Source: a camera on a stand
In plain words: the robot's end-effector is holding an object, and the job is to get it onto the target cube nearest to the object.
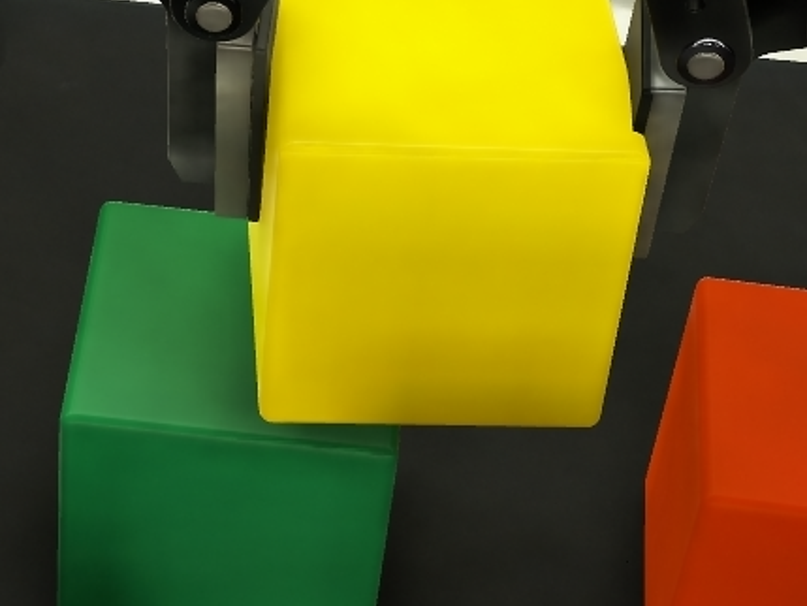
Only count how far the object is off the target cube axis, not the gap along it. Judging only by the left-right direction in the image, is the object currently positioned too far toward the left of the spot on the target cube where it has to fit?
No
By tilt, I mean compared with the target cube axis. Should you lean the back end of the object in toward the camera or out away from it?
toward
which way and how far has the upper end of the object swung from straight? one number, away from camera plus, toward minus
+3°
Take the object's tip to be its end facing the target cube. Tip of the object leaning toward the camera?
Yes
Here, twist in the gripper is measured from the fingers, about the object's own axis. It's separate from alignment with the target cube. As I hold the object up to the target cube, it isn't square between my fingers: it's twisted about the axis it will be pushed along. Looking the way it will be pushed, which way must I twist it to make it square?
Clockwise
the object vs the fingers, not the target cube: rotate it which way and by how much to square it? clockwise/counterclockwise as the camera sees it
clockwise, 7°
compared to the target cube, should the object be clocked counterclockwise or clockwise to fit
clockwise
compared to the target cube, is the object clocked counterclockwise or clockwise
counterclockwise
